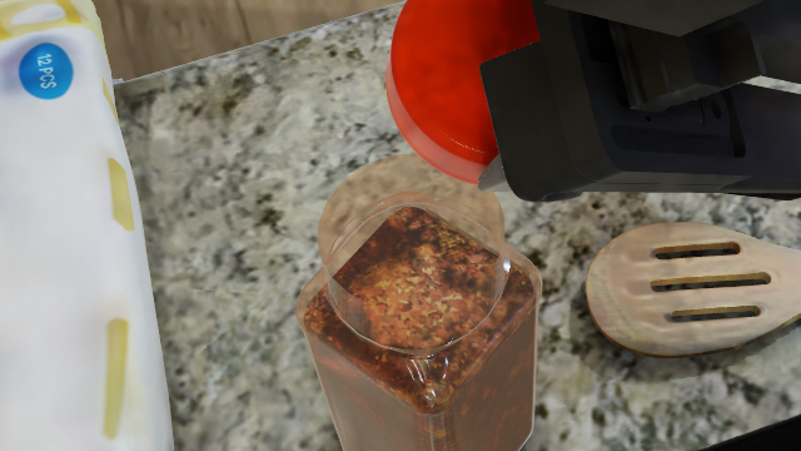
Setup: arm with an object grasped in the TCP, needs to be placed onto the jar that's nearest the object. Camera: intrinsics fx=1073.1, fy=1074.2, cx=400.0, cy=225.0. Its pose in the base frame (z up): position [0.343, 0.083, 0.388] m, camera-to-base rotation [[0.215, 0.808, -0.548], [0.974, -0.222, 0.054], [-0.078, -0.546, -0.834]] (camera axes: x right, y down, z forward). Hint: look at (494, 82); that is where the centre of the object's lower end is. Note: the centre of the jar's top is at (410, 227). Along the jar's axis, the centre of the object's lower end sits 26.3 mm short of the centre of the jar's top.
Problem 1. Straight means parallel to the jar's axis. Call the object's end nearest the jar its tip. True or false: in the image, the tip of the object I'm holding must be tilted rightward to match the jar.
True

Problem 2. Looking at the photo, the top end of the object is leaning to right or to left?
right

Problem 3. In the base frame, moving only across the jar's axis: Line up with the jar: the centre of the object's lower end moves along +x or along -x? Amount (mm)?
21.5 mm +x

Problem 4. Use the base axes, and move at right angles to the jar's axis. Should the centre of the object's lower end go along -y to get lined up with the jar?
Yes

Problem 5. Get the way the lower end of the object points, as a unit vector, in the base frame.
[-0.40, -0.03, -0.92]

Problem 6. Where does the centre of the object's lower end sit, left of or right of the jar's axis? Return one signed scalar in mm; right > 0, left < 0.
24.6

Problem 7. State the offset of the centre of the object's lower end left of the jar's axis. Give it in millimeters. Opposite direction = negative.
-24.6

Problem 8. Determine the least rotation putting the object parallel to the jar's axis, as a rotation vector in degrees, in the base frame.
[2, -23, 0]

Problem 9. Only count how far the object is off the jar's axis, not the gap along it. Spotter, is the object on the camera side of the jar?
No

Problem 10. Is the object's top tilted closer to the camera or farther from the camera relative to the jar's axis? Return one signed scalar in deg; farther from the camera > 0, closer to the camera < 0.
-22.8

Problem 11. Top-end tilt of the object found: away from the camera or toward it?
The top end is tilted 22.8° toward the camera.
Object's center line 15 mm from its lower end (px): (501, 62)
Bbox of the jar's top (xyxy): [316, 152, 504, 310]
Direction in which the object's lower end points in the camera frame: [-0.04, 0.18, 0.98]
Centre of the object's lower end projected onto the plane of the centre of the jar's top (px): (494, 143)
